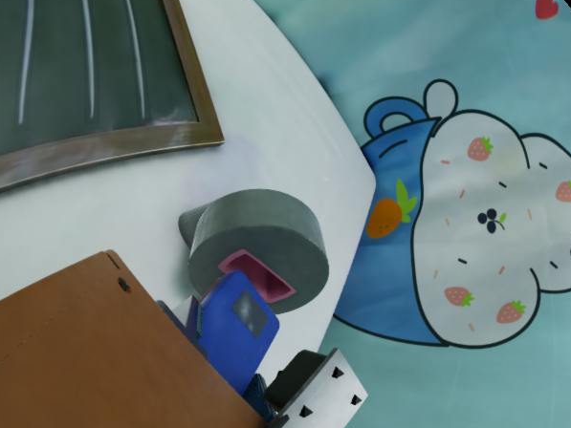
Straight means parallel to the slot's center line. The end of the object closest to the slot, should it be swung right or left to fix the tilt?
It should be swung left.
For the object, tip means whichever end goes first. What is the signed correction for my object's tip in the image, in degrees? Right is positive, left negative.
-24°
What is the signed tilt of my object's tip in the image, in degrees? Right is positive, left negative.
24°
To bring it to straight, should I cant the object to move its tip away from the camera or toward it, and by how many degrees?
Tip toward the camera, 12°
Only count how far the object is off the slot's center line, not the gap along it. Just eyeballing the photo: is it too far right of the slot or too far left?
It's too far left.
